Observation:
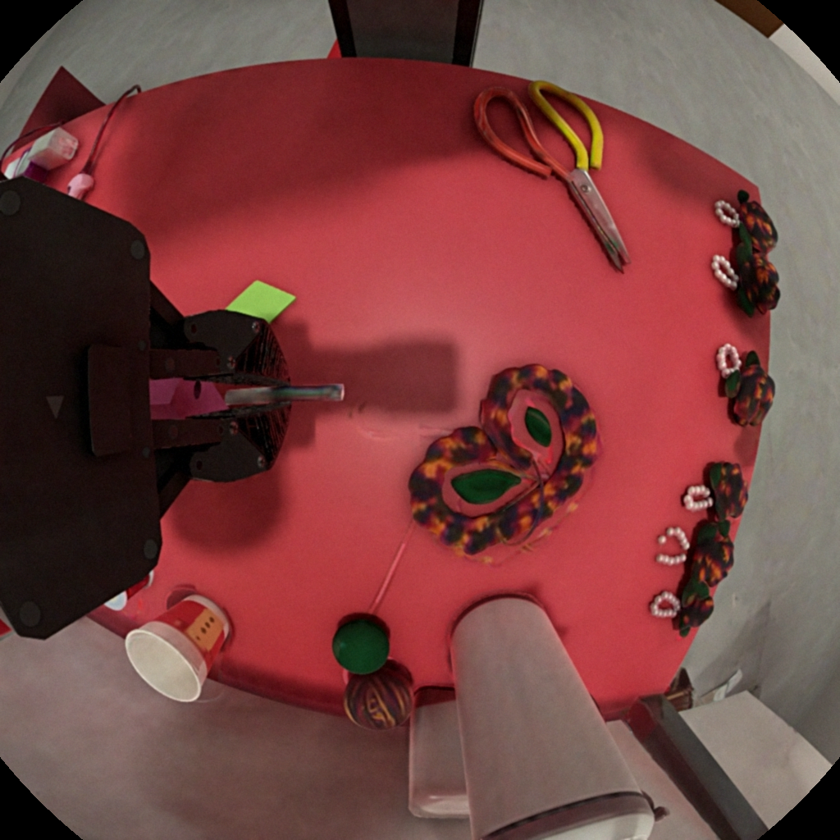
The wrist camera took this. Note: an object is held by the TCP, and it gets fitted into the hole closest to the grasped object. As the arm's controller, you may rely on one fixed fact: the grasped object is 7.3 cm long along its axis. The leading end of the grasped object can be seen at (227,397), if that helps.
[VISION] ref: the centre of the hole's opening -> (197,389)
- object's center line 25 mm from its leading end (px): (263,395)
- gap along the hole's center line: 23 mm
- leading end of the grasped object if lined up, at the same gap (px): (228,388)
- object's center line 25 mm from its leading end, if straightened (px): (265,396)
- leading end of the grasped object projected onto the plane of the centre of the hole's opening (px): (196,398)

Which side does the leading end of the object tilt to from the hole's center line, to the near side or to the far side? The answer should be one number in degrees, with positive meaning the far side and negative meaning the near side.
6.1

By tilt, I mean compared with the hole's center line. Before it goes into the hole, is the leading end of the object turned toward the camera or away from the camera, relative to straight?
away

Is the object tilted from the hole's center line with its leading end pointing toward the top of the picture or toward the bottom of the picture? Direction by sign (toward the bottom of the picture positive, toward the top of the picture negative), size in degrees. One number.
1.1

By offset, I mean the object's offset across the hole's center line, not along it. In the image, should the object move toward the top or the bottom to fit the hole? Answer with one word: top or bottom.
top

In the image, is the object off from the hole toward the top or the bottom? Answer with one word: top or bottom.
bottom
